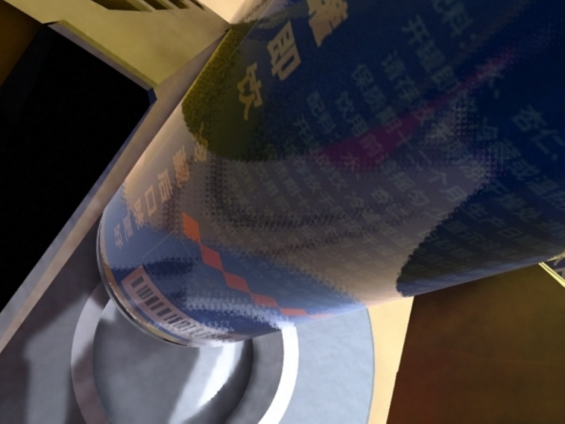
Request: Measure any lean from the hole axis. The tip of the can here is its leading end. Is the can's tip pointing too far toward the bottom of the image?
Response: Yes
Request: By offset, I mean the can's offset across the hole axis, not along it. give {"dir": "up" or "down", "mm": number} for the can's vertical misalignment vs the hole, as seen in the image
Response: {"dir": "up", "mm": 25.2}
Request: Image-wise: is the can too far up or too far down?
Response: Too far up
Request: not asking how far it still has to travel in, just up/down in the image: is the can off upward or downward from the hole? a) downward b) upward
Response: b
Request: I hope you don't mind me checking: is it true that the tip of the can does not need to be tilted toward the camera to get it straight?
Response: Yes
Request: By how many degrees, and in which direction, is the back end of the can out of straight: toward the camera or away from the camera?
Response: 6°, away from the camera
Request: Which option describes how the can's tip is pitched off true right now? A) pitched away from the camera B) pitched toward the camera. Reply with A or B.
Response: B
